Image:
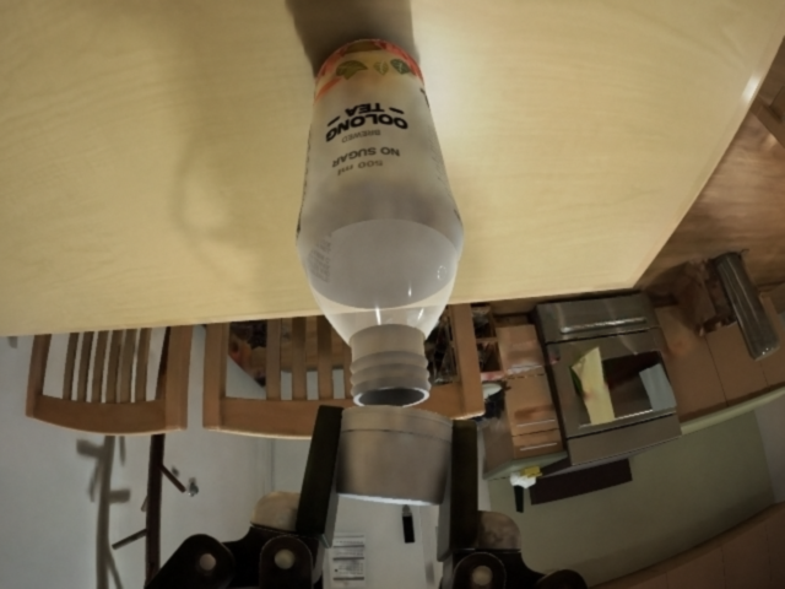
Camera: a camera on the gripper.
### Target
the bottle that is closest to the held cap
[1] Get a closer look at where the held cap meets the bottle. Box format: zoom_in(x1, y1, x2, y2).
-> zoom_in(260, 320, 500, 560)
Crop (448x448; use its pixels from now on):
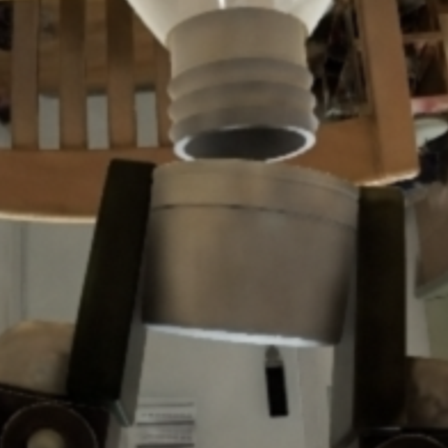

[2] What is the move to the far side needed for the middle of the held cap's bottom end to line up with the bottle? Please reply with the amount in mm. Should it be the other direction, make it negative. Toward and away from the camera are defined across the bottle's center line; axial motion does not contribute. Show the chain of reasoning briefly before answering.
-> Leading end at (255,188), bottle at (245,146)
Gap along the axis ≈ 11.1 mm
Pushed straight on, it lands at (250,120)
Its miss has a component of 25.4 px to the near side
Scale that way ≈ 1.78 px/mm
Offset = 25.4 / 1.78 = 14.3 mm
Final answer: 14.3

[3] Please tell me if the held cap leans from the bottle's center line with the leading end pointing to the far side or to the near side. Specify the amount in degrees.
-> far side, 1°

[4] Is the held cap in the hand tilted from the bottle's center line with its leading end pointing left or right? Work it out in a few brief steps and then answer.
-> Leading end at (255,188)
20 mm back along its center line: (242,317)
If it were straight, that would be at (265,317)
The difference has a component of 23.0 px left
At about 6.84 px/mm, that's 23.0 / 6.84 = 3.4 mm
Its back end leans asin(3.4 / 20) = 10° that way, so its leading end points right
Final answer: right

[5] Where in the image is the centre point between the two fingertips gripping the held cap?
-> (253,202)

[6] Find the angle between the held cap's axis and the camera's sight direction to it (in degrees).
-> 76°

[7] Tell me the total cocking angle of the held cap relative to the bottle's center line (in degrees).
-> 10°
